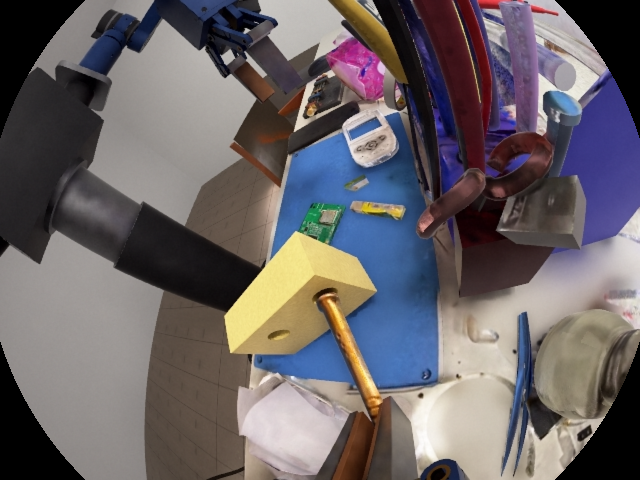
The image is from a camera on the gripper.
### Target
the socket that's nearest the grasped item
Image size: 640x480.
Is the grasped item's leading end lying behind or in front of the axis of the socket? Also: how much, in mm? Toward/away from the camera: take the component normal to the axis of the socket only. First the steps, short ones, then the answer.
Leading end at [326, 297], socket at [325, 296]
Gap along the axis ≈ 5.4 mm
Pushed straight in, it lands at [323, 291]
Its miss has a component of 5.1 px toward the viewer
Scale that way ≈ 0.72 px/mm
Offset = 5.1 / 0.72 = 7.1 mm
So: in front, 7.1 mm
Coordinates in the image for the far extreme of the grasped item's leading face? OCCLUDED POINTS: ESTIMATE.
[328, 303]
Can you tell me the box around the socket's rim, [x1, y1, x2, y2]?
[311, 287, 337, 303]
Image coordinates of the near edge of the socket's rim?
[322, 289]
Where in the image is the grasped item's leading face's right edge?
[337, 293]
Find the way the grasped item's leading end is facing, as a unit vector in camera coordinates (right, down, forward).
[-0.33, -0.65, 0.68]
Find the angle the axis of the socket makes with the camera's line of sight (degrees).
62°
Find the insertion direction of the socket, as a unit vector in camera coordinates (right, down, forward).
[-0.34, -0.67, 0.66]
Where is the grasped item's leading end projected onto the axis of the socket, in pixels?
[327, 302]
